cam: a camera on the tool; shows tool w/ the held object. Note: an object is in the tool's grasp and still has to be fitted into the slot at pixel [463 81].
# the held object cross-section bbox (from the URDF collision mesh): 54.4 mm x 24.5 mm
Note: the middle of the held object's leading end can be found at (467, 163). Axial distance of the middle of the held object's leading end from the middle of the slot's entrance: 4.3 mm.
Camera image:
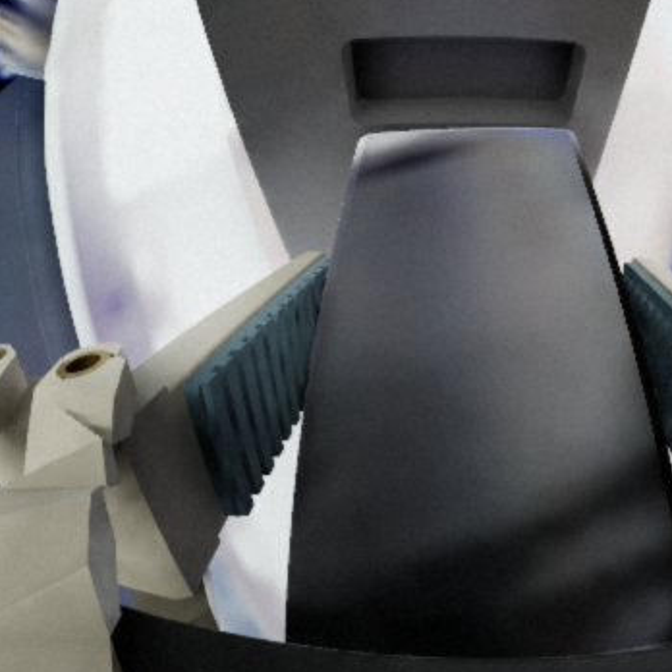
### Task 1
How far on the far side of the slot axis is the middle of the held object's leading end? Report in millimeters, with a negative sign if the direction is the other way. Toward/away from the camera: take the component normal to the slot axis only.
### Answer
23.2

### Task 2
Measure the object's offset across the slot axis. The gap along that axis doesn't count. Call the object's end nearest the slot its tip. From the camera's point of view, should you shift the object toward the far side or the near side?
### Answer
The near side

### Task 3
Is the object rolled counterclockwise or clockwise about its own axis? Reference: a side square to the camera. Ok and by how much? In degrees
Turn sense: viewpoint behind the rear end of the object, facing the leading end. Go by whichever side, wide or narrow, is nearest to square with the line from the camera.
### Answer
Clockwise, 2 degrees

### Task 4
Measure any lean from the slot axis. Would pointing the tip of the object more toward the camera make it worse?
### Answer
No

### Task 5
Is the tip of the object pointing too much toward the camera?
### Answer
No

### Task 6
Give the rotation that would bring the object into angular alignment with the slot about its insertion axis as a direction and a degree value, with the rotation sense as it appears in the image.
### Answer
clockwise 2 deg
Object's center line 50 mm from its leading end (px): (474, 312)
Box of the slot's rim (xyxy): [339, 40, 589, 126]
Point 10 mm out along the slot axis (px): (464, 105)
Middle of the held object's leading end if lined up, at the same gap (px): (463, 91)
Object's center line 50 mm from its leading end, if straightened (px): (474, 332)
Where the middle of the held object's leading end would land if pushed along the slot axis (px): (467, 153)
